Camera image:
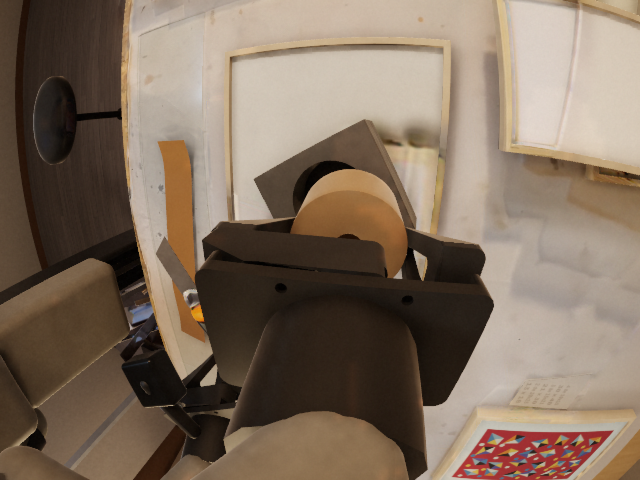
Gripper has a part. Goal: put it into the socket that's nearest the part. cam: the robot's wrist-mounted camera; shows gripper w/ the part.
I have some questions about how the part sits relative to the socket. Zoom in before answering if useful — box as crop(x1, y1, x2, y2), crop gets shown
crop(260, 60, 510, 310)
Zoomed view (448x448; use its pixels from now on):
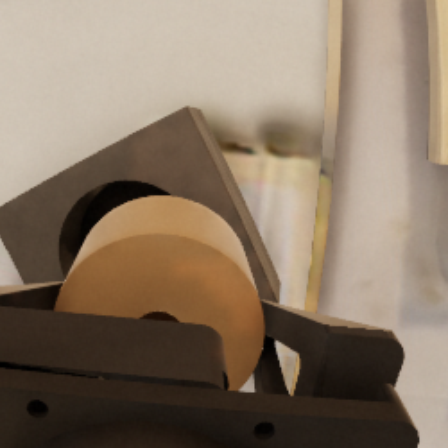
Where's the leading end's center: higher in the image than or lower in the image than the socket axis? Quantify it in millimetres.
Lower, 1 mm
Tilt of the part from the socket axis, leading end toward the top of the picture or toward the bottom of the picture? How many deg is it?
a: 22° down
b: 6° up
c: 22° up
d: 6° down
b
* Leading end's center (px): (162, 279)
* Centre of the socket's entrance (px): (128, 256)
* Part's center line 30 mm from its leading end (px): (159, 312)
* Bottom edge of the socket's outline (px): (128, 327)
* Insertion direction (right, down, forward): [0.31, -0.33, 0.89]
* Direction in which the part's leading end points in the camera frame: [0.12, -0.45, 0.89]
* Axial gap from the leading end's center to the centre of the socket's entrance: 30 mm
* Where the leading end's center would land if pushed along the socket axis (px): (177, 261)
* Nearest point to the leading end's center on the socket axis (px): (108, 272)
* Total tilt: 13°
